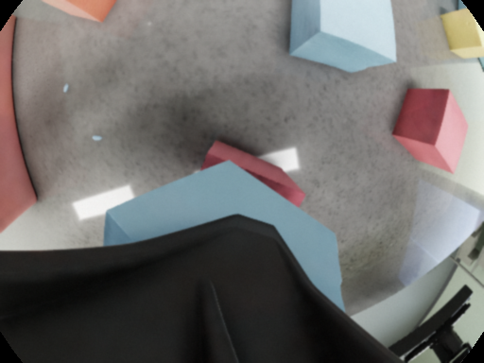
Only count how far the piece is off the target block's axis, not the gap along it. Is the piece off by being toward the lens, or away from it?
Away from the lens, 2.9 mm.
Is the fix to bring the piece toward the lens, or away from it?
Toward the lens, 2.9 mm.
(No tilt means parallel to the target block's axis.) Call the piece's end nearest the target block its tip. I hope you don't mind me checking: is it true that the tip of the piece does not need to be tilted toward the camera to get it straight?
No
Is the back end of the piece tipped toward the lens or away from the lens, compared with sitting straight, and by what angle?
Toward the lens, 7°
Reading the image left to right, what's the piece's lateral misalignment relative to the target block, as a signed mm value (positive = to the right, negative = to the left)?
+4.7 mm
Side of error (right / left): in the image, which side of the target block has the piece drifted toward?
Right
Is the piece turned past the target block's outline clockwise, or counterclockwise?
clockwise
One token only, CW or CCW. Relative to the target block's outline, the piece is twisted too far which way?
CW
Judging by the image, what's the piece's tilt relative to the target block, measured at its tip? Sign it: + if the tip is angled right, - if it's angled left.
23°
